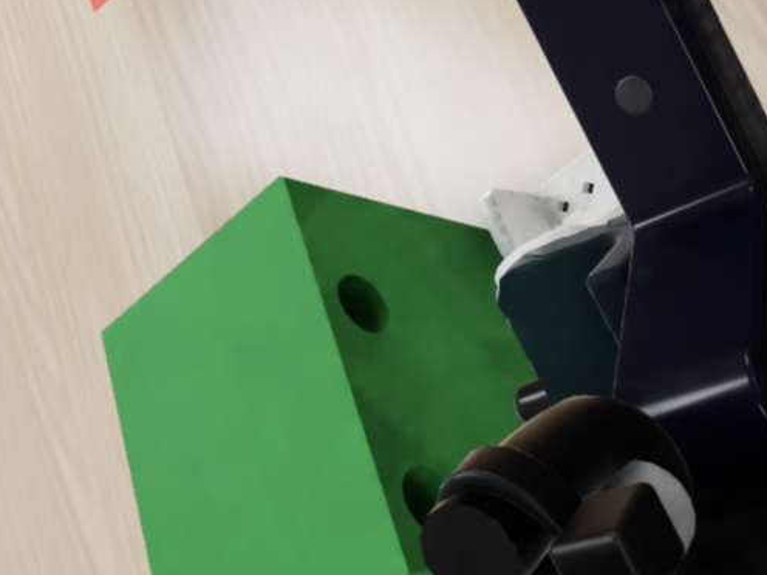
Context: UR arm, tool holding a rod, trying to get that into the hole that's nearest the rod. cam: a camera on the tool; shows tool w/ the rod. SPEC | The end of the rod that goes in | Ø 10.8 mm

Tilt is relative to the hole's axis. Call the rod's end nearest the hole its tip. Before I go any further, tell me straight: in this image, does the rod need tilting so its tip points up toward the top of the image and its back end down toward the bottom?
No

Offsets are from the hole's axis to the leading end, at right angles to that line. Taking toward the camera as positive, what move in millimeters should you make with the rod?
-1.9 mm

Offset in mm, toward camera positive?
1.9 mm

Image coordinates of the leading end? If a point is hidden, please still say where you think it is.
(520, 407)

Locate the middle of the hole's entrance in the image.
(430, 499)

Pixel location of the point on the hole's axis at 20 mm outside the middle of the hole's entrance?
(509, 446)

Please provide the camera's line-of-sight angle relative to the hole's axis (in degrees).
53

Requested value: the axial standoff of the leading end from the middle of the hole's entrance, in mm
27.1

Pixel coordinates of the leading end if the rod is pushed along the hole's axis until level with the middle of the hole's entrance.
(411, 481)
